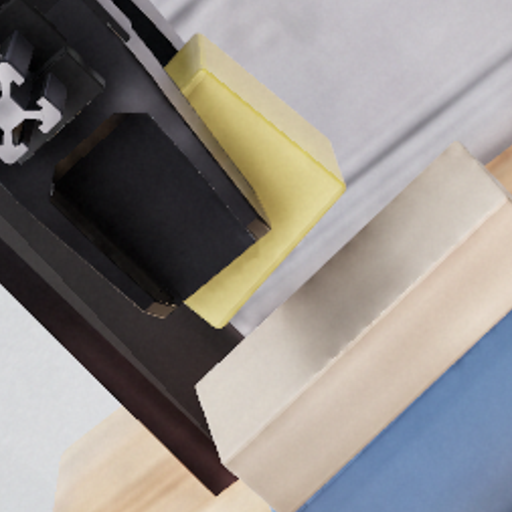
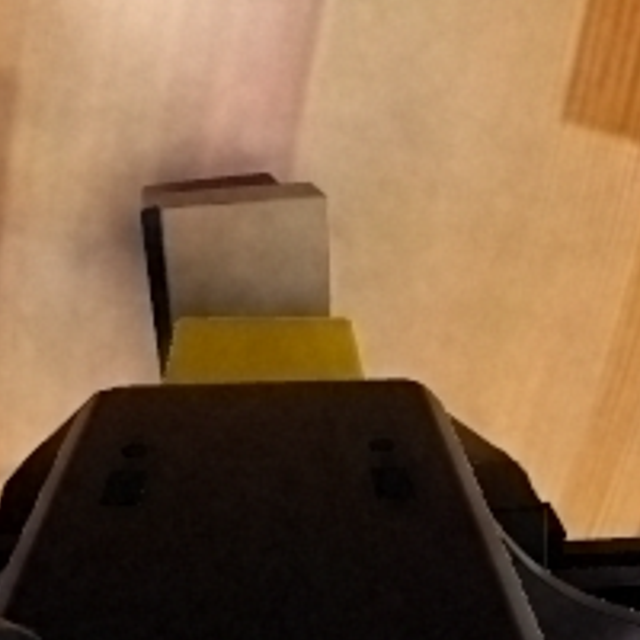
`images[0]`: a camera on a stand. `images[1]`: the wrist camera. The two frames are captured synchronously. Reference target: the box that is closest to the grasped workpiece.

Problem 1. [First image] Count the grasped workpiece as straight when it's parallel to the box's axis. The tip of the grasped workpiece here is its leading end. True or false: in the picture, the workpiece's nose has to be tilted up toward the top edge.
False
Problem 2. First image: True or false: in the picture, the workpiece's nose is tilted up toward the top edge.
True
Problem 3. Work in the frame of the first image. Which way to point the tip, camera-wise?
Away from the camera.
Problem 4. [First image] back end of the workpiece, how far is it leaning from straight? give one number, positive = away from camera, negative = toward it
+8°
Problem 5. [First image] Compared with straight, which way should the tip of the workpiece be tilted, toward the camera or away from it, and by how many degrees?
Away from the camera, 8°
